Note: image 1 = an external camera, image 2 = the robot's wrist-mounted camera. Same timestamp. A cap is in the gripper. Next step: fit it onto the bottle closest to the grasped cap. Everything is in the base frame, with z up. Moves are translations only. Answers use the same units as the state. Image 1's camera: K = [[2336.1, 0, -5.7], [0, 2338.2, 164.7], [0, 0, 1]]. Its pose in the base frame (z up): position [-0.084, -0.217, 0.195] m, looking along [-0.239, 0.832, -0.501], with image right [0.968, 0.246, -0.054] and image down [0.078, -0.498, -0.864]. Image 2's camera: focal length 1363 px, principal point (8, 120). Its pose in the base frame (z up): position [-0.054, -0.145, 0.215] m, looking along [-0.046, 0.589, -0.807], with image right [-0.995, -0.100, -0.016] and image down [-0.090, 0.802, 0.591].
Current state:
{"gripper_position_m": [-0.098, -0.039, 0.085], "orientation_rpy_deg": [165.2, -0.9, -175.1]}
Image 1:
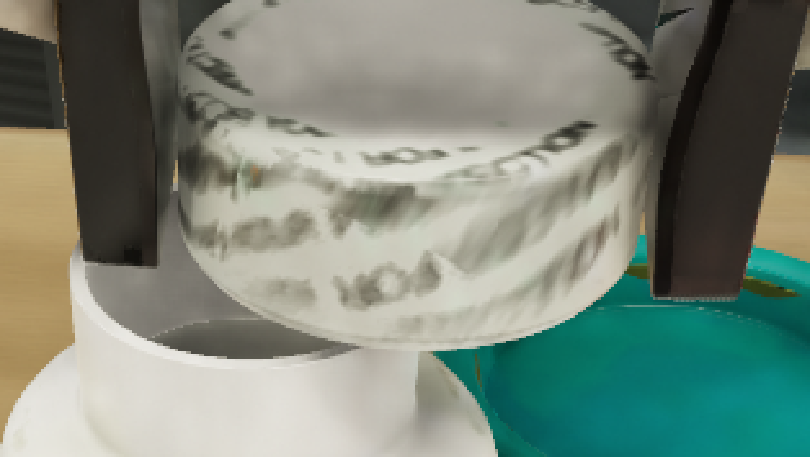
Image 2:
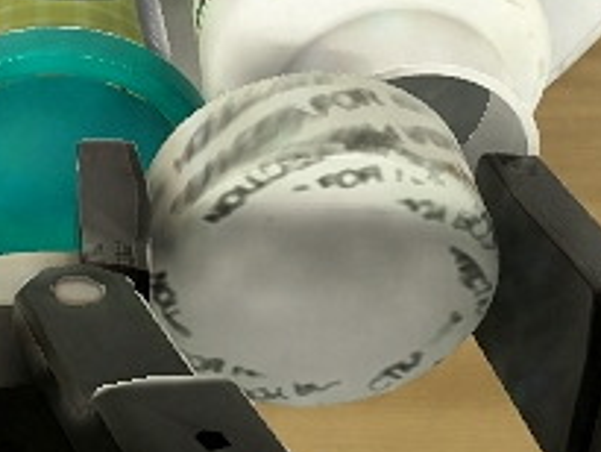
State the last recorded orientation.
[165.2, -0.9, -175.1]

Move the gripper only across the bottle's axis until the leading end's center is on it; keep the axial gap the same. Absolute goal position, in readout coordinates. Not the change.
[-0.111, -0.042, 0.085]
